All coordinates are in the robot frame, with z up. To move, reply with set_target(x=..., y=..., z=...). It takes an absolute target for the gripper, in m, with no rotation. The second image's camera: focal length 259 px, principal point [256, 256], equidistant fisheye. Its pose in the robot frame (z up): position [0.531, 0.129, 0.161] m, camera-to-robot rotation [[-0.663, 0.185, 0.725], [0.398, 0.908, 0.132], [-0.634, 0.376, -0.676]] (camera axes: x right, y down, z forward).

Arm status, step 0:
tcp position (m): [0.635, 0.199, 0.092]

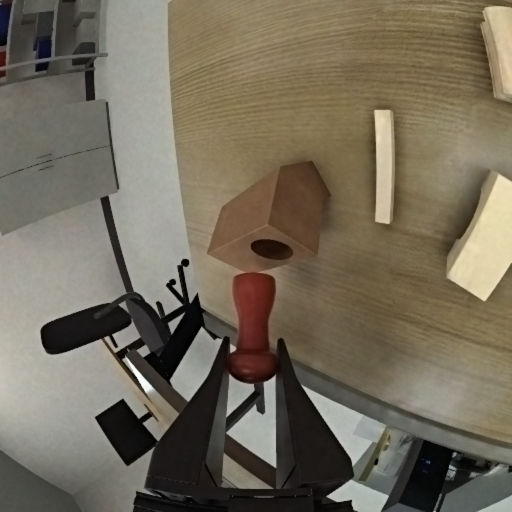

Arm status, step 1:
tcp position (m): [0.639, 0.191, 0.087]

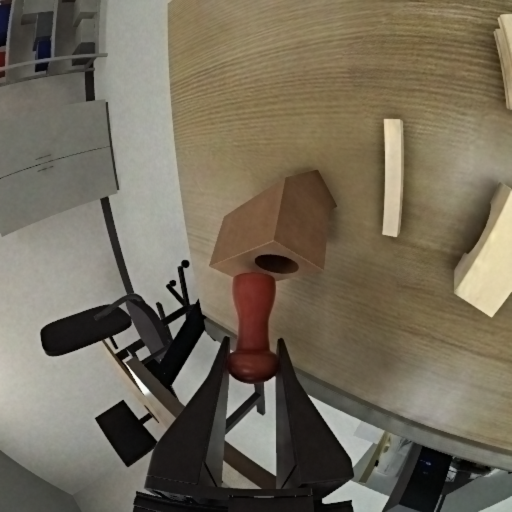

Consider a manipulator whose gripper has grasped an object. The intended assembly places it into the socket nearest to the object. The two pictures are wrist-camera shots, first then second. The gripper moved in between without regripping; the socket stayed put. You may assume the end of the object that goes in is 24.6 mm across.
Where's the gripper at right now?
[0.639, 0.191, 0.087]

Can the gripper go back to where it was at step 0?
set_target(x=0.635, y=0.199, z=0.092)
